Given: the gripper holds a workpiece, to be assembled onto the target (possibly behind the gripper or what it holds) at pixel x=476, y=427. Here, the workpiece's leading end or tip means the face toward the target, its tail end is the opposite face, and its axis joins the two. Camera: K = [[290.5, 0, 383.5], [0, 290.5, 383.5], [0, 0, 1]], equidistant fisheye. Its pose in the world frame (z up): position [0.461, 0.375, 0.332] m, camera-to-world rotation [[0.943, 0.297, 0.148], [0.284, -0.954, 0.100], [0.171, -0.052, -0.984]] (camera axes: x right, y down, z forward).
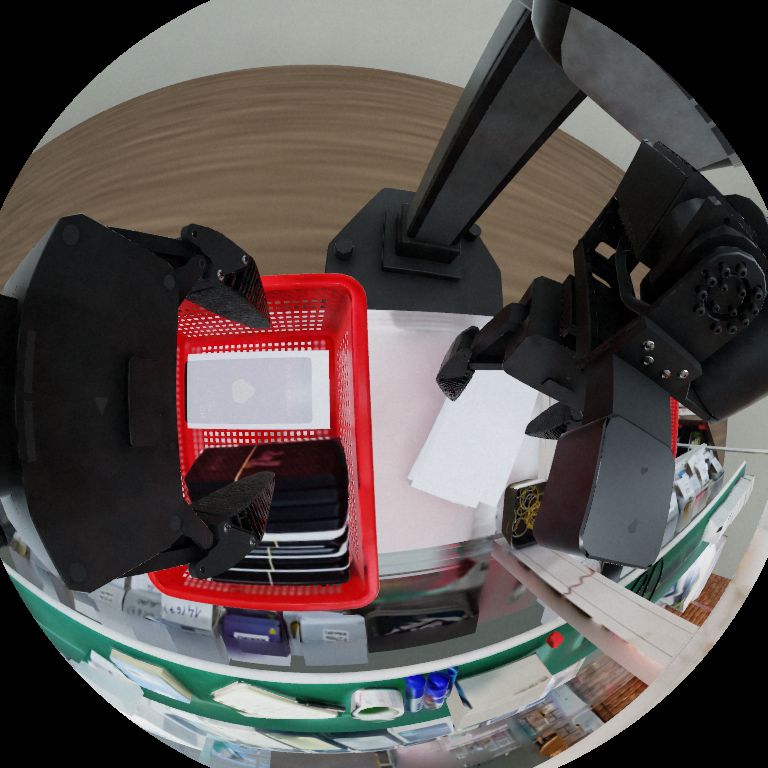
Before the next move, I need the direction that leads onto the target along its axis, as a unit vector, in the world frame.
[0.00, 0.00, -1.00]
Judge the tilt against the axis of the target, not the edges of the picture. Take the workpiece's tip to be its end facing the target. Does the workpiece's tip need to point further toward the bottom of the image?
No
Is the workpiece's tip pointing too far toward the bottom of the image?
Yes
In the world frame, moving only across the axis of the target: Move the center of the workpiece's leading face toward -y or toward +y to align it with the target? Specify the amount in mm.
15.7 mm -y
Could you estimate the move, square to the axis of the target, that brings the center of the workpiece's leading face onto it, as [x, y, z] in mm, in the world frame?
[1.7, -15.7, 0.0]
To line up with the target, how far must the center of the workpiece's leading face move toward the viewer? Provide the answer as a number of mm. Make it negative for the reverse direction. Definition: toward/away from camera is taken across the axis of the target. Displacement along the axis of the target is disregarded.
0.5
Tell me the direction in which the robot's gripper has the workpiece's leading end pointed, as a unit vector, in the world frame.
[0.23, -0.10, -0.97]
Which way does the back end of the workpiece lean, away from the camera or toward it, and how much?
Toward the camera, 12 degrees.
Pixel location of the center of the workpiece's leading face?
(491, 414)
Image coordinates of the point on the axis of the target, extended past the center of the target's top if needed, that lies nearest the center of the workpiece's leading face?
(488, 429)
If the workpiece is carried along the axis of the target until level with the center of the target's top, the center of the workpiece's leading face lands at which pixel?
(479, 413)
